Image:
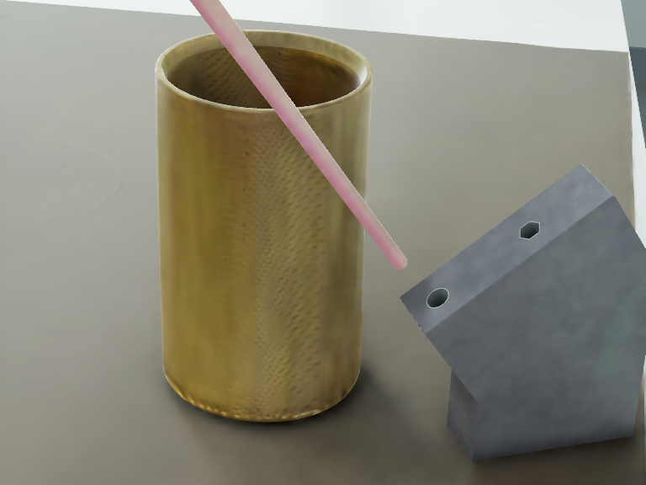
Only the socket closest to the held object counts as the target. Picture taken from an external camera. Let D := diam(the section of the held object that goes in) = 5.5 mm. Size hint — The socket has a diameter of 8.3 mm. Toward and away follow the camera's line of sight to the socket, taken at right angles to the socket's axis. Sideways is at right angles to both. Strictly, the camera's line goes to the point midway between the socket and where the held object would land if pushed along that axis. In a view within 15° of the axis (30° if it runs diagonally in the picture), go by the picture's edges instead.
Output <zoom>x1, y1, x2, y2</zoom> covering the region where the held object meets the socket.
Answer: <zoom>330, 180, 490, 340</zoom>
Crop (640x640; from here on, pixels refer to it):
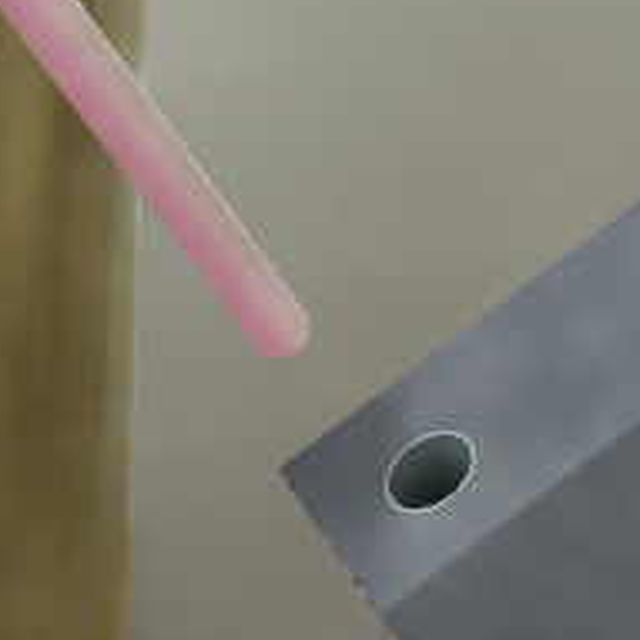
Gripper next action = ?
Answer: Move the held object 3.0 mm right and 1.1 mm farther from the camera. Then push it straight in.
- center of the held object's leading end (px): (289, 341)
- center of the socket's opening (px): (429, 471)
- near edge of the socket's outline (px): (448, 496)
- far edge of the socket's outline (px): (411, 446)
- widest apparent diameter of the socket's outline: 93 px
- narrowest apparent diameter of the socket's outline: 62 px
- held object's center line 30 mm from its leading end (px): (123, 118)
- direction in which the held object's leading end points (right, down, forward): [0.50, 0.63, 0.59]
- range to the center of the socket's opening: 54.1 cm
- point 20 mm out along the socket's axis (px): (327, 334)
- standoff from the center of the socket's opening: 22.9 mm
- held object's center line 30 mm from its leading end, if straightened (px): (124, 122)
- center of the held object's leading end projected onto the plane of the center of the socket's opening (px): (407, 498)
